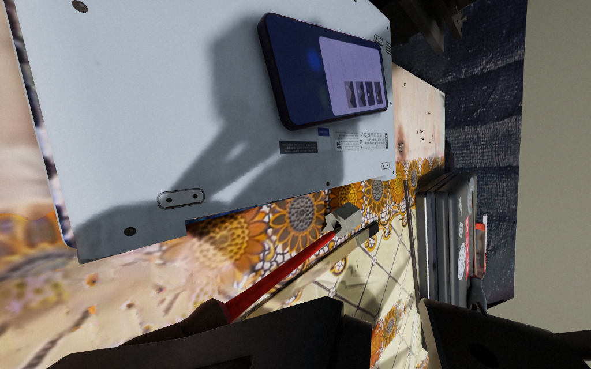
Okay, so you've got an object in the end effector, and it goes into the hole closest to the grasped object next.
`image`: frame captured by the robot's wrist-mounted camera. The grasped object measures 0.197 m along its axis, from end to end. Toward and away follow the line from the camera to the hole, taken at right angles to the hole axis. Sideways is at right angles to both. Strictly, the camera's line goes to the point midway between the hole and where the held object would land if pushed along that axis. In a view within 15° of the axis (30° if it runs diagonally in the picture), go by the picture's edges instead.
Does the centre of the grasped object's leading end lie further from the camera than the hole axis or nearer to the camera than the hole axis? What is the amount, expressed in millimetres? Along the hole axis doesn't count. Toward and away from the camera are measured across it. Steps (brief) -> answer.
Leading end at [341, 227], hole at [335, 224]
Gap along the axis ≈ 4.5 mm
Pushed straight in, it lands at [344, 224]
Its miss has a component of 6.8 px nearer to the camera
Scale that way ≈ 0.71 px/mm
Offset = 6.8 / 0.71 = 9.6 mm
So: Nearer, 9.6 mm
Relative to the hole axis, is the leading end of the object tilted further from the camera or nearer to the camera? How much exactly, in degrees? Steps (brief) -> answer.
If it were straight, the object would be seen about 48° from end-on
It's seen about 39° from end-on
Its rear end leans 48 - 39 = 9° nearer to the camera, so its leading end points further from the camera
So: Further, 9°
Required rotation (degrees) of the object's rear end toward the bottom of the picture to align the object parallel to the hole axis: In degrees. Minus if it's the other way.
1
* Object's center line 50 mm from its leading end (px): [304, 252]
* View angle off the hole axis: 49°
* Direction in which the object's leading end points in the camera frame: [0.69, -0.19, 0.69]
